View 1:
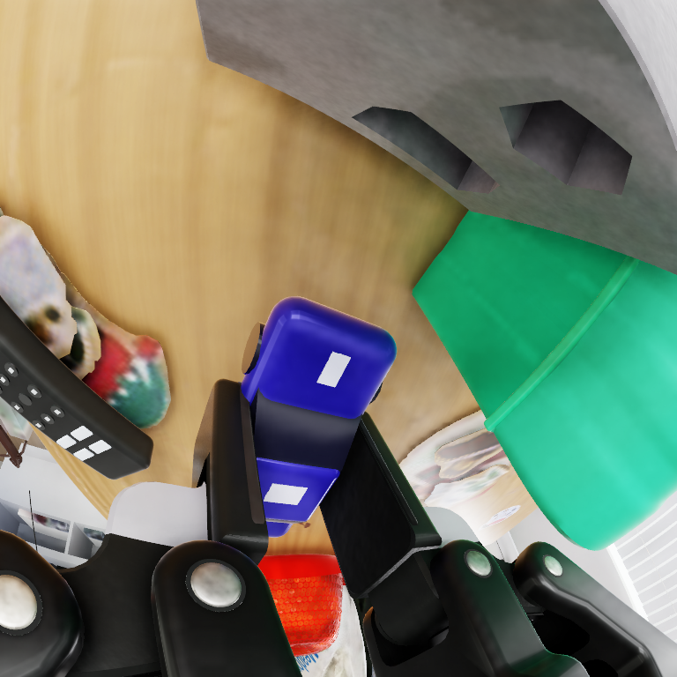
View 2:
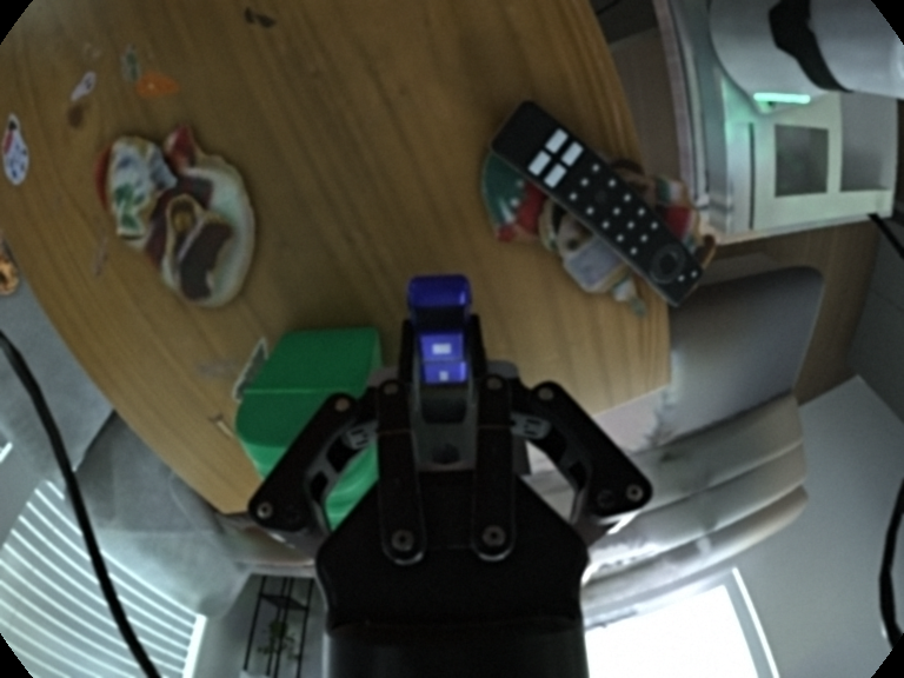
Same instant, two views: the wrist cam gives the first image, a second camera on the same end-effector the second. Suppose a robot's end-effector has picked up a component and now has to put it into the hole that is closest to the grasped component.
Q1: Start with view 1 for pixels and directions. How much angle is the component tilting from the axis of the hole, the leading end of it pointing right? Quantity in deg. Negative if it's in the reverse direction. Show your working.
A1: Leading end at [347, 315]
30 mm back along its center line: [284, 438]
If it were straight, that would be at [281, 437]
The difference has a component of 2.9 px right
At about 4.67 px/mm, that's 2.9 / 4.67 = 0.6 mm
Its back end leans asin(0.6 / 30) = 1° that way, so its leading end points left
Answer: -1
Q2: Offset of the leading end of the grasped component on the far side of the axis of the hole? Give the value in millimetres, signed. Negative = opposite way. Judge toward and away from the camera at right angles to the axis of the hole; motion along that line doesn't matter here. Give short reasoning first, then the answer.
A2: View 1: leading end at [347, 315], hole at [431, 152]
View 2: leading end at [444, 378], hole at [443, 410]
Let g be the gap along the axis, d the offset away from view 1's camera, and s the offset to the right in view 1
s ≈ 0.5 mm
In view 1 it looks 31.8 mm out along the axis: 0.94 g + 0.34 d = 31.8
In view 2 it looks 16.9 mm out along the axis: 0.55 g + 0.75 d - 0.37 s = 16.9
Solving: g = 34.8 mm, d = -2.8 mm
Answer: -2.8
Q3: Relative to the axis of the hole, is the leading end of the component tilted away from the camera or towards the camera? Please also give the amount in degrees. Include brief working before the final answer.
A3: Leading end at [347, 315]
30 mm back along its center line: [284, 438]
If it were straight, that would be at [281, 437]
The difference has a component of 0.9 px away from the camera
At about 2.63 px/mm, that's 0.9 / 2.63 = 0.3 mm
Its back end leans asin(0.3 / 30) = 1° that way, so its leading end points towards the camera
Answer: Towards, 1 deg
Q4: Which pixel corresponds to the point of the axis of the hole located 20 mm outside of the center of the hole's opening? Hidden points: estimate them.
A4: [383, 242]
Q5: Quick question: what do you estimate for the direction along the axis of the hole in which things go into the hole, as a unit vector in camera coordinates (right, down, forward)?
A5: [0.46, -0.85, -0.27]
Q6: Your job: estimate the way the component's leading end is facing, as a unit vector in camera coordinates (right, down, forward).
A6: [0.44, -0.85, -0.28]
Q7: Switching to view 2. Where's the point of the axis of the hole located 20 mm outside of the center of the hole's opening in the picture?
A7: [443, 391]
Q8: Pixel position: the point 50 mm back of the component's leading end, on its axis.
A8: [439, 305]
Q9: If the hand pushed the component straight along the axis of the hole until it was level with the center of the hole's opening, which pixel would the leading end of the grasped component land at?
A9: [445, 414]
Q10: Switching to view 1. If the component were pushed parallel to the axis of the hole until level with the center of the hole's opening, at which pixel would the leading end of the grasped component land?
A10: [436, 148]
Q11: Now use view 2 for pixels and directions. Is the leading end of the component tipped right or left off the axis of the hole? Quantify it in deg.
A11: Right, 1 deg
